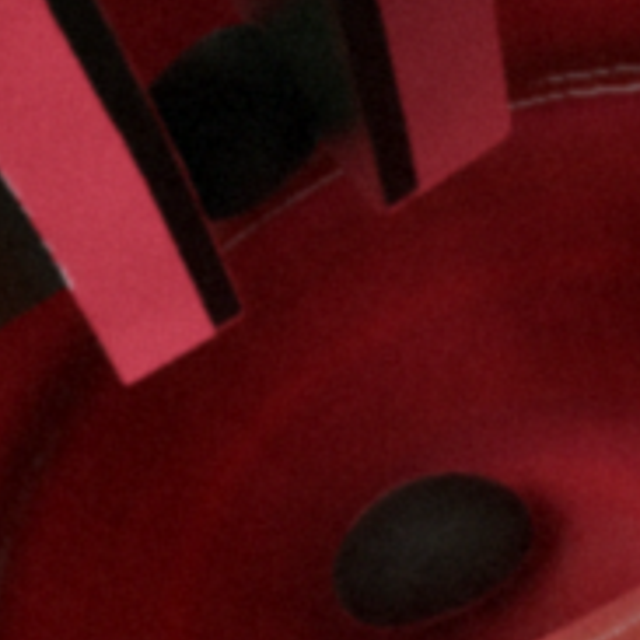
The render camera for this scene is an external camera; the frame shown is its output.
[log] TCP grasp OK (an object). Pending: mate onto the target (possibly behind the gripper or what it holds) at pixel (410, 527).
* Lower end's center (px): (234, 143)
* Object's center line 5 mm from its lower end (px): (208, 94)
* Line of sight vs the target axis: 29°
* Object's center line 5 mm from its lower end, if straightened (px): (202, 89)
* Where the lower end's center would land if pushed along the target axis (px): (405, 440)
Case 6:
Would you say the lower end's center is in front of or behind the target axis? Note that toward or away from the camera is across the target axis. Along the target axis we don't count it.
Behind
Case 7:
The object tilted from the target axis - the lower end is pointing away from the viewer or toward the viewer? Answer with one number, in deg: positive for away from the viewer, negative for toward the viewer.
5
